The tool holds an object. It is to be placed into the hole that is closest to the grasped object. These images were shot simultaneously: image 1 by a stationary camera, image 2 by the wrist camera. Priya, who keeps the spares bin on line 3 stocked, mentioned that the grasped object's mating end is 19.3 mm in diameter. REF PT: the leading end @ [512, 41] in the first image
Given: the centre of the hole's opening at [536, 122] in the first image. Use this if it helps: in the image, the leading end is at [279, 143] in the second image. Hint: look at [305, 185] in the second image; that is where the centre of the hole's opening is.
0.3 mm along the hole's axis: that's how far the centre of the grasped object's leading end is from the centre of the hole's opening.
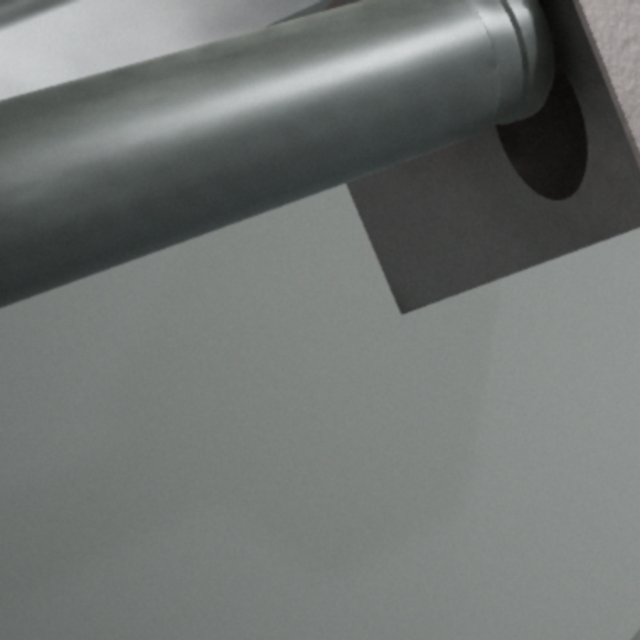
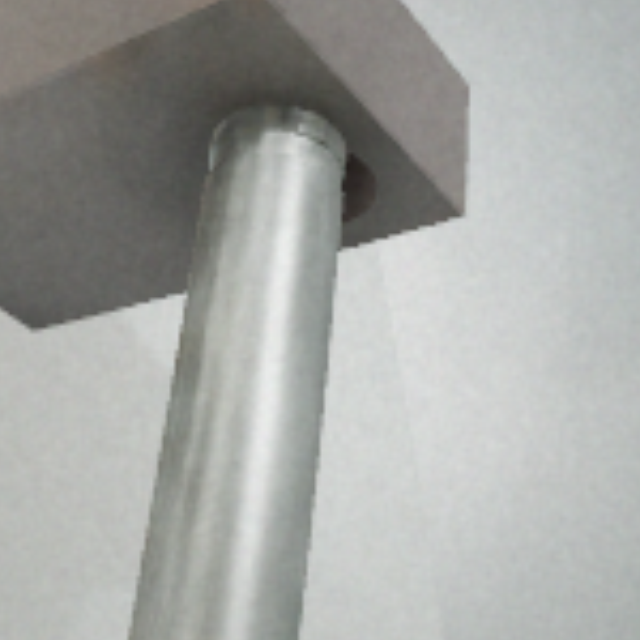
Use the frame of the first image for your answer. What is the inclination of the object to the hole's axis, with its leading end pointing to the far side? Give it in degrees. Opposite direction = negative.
0.9

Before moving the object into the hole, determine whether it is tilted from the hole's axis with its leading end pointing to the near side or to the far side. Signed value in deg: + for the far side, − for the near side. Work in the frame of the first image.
0.9

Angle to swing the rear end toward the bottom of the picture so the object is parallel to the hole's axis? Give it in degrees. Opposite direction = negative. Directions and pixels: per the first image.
-0.5

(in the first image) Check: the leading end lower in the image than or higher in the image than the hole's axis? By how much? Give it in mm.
higher, 11 mm
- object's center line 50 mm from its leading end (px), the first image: [137, 161]
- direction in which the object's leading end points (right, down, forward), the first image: [0.81, -0.38, 0.44]
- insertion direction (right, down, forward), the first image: [0.82, -0.38, 0.43]
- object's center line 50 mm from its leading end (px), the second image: [238, 468]
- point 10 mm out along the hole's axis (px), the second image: [298, 240]
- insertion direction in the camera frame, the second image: [0.17, -0.78, 0.61]
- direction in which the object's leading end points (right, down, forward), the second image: [0.15, -0.78, 0.61]
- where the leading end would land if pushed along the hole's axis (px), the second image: [280, 141]
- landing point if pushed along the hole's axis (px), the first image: [514, 40]

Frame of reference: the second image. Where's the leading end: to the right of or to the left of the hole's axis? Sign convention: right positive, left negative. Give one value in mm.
-4

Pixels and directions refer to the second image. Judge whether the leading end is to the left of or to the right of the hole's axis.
left
